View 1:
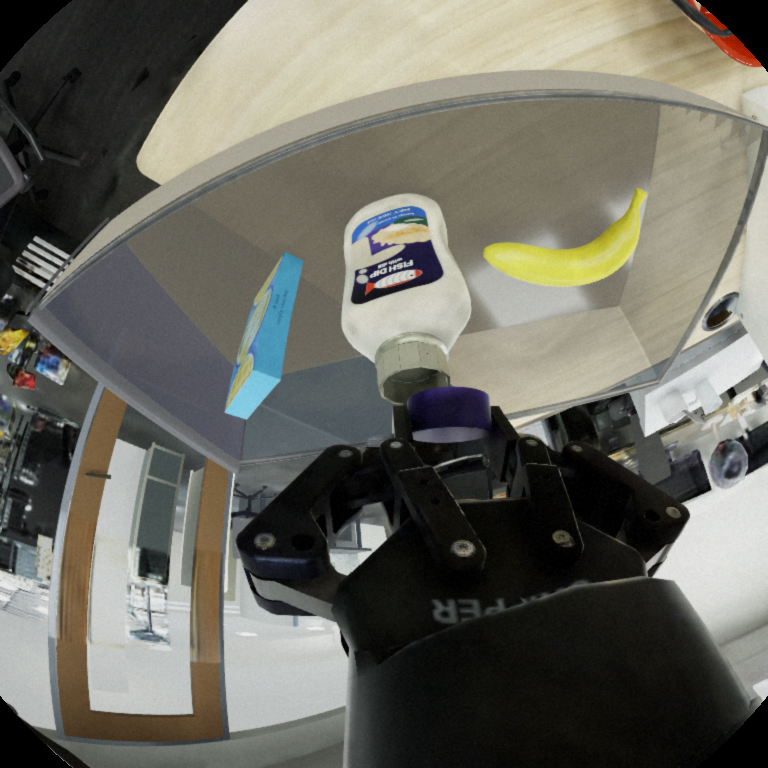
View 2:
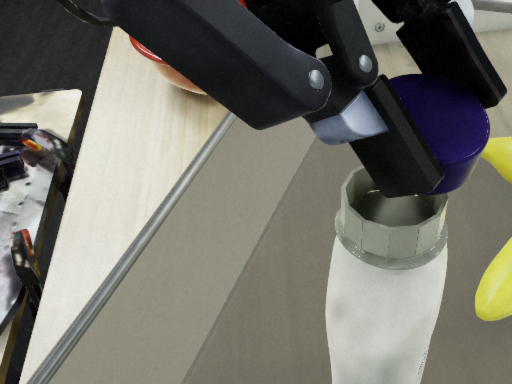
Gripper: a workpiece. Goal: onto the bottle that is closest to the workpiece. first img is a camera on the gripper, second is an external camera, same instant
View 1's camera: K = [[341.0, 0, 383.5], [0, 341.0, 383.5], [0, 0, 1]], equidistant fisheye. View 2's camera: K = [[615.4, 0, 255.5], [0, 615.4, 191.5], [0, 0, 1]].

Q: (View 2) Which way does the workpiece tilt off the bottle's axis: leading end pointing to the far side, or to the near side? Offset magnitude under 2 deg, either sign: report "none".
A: Far side
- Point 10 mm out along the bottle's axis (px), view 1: [417, 405]
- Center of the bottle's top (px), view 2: [394, 192]
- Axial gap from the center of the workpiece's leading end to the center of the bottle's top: 8.7 mm
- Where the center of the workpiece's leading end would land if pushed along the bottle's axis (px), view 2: [412, 167]
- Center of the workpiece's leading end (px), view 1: [447, 399]
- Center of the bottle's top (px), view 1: [415, 387]
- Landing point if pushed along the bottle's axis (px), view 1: [445, 385]
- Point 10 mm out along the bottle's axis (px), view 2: [396, 170]
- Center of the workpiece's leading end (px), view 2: [414, 148]
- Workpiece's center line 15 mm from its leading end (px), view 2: [427, 120]
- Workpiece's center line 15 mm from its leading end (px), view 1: [449, 430]
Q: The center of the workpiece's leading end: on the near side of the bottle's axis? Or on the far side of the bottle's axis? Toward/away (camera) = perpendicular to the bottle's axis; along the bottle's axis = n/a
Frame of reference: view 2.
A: Far side
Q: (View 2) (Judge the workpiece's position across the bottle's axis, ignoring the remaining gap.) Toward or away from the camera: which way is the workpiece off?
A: Away from the camera
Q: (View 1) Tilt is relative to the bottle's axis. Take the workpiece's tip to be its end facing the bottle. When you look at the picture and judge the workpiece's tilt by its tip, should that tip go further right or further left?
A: The tip should go further left.
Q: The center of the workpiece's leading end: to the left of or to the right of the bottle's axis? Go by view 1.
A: Right
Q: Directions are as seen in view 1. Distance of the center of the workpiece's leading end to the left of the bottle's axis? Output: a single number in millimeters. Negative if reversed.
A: -15.0
